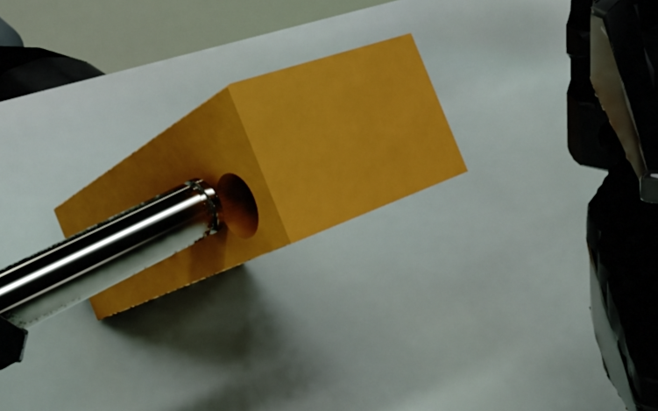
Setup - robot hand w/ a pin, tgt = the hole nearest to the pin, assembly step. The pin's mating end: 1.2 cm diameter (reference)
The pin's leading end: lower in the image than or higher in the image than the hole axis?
Higher
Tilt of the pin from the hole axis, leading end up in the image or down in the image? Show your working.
Leading end at (207, 203)
30 mm back along its center line: (83, 265)
If it were straight, that would be at (79, 249)
The difference has a component of 15.5 px down in the image
At about 5.25 px/mm, that's 15.5 / 5.25 = 3.0 mm
Its rear end leans asin(3.0 / 30) = 6° that way, so its leading end points up in the image
Final answer: Up
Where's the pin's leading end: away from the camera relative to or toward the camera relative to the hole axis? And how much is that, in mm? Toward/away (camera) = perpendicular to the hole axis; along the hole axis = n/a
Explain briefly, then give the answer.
Leading end at (207, 203), hole at (237, 206)
Gap along the axis ≈ 0.8 mm
Pushed straight in, it lands at (211, 202)
Its miss has a component of 23.3 px away from the camera
Scale that way ≈ 2.57 px/mm
Offset = 23.3 / 2.57 = 9.1 mm
Final answer: Away, 9.1 mm
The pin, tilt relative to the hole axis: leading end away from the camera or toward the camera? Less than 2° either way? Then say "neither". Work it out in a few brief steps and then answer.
If it were straight, the pin would be seen about 59° from end-on
It's seen about 62° from end-on
Its rear end leans 62 - 59 = 3° away from the camera, so its leading end points toward the camera
Final answer: Toward
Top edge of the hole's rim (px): (225, 173)
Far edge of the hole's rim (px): (220, 212)
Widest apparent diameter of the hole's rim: 69 px
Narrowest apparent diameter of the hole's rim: 37 px
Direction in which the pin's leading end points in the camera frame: [0.75, -0.39, 0.53]
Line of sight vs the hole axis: 58°
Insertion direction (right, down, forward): [0.77, -0.29, 0.57]
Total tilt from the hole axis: 6°
